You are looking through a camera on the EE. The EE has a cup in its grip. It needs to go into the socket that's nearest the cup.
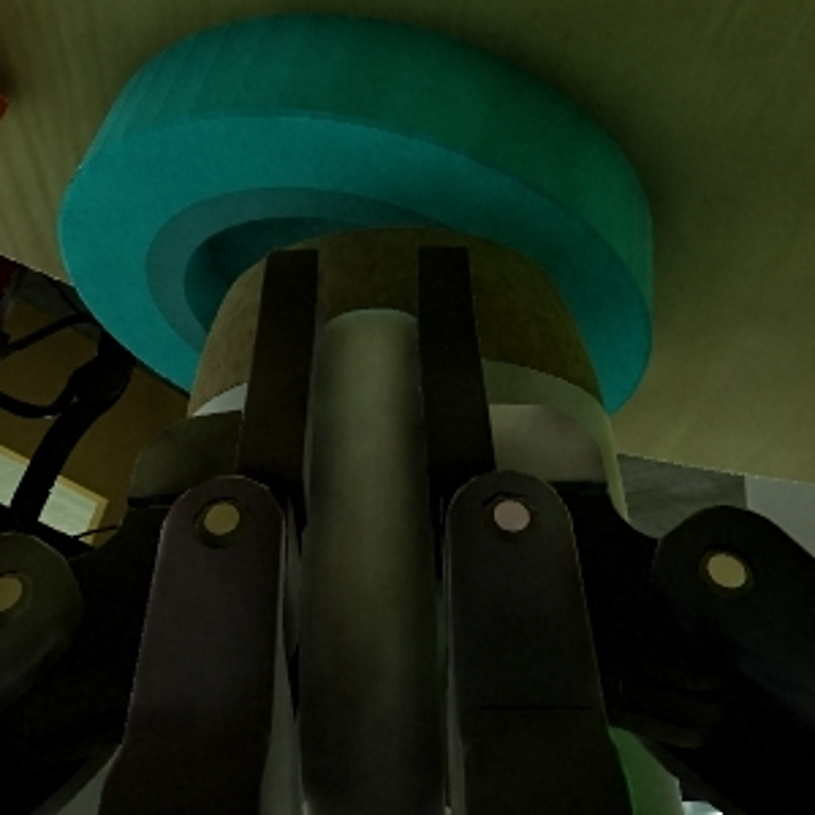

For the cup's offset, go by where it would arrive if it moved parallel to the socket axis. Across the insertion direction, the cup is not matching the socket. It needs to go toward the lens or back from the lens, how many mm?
Back from the lens, 25.8 mm.

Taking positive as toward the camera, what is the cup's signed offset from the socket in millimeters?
+25.8 mm

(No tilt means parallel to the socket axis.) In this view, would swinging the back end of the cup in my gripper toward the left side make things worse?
No

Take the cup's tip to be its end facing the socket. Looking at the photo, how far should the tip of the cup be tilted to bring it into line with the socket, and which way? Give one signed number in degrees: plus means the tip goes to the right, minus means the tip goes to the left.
13.2°

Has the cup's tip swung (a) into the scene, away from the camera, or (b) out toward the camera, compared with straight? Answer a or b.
b

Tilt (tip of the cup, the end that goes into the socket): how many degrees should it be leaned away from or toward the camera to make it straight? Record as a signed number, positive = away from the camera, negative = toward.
2.7°
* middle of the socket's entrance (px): x=344, y=323
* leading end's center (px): x=391, y=313
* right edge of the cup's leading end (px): x=552, y=319
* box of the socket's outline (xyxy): [184, 216, 511, 406]
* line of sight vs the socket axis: 59.3°
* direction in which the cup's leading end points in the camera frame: [-0.03, -0.80, 0.60]
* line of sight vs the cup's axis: 62.0°
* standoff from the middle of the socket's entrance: 9.8 mm
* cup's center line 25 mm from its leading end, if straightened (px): x=368, y=414
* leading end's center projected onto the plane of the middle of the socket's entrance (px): x=399, y=277
